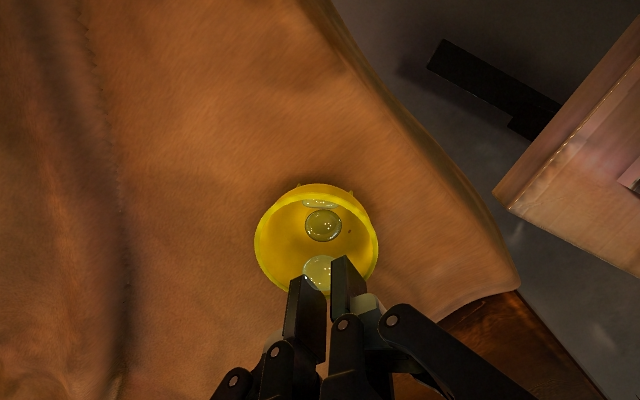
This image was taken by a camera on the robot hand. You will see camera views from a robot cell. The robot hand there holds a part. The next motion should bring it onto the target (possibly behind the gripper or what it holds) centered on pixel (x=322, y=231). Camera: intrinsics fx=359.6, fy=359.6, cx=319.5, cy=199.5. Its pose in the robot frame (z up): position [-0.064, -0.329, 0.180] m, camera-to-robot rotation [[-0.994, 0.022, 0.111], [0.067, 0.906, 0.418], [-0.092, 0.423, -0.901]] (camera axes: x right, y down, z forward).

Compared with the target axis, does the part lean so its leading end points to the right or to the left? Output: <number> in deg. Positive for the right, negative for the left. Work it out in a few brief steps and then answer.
Leading end at (323, 269)
10 mm back along its center line: (322, 283)
If it were straight, that would be at (321, 282)
The difference has a component of 0.4 px to the right
At about 2.14 px/mm, that's 0.4 / 2.14 = 0.2 mm
Its rear end leans asin(0.2 / 10) = 1° that way, so its leading end points to the left
=> -1

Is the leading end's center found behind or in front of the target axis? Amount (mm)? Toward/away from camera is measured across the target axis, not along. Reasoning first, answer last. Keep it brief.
Leading end at (323, 269), target at (322, 231)
Gap along the axis ≈ 21.3 mm
Pushed straight on, it lands at (326, 246)
Its miss has a component of 14.3 px away from the viewer
Scale that way ≈ 1.59 px/mm
Offset = 14.3 / 1.59 = 9.0 mm
=> behind, 9.0 mm

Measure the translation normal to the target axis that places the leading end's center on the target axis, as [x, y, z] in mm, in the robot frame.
[1.9, -9.5, 0.0]

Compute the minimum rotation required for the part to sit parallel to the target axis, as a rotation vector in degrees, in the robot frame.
[3, 0, 0]

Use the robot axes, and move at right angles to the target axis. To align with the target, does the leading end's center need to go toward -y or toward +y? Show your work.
Move to the right ≈ -3.7 mm, along [-0.98, 0.19, 0.00]
Move away from the viewer ≈ -9.0 mm, along [0.19, 0.98, 0.00]
y: -3.7 × 0.19 + -9.0 × 0.98 = -9.5 mm
=> -y

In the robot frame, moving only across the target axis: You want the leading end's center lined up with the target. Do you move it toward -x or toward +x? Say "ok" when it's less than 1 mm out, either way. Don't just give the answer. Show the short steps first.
Move to the right ≈ -3.7 mm, along [-0.98, 0.19, 0.00]
Move away from the viewer ≈ -9.0 mm, along [0.19, 0.98, 0.00]
x: -3.7 × -0.98 + -9.0 × 0.19 = 1.9 mm
=> +x

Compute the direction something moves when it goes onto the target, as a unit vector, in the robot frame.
[0.00, 0.00, -1.00]

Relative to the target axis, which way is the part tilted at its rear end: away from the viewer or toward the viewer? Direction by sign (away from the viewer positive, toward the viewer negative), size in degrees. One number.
2

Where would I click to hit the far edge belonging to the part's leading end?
(321, 285)

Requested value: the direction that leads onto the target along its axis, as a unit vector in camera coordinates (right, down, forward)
[0.09, -0.42, 0.90]

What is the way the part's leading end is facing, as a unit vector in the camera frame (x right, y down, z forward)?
[0.08, -0.46, 0.88]

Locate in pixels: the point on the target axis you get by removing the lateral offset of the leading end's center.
(318, 253)
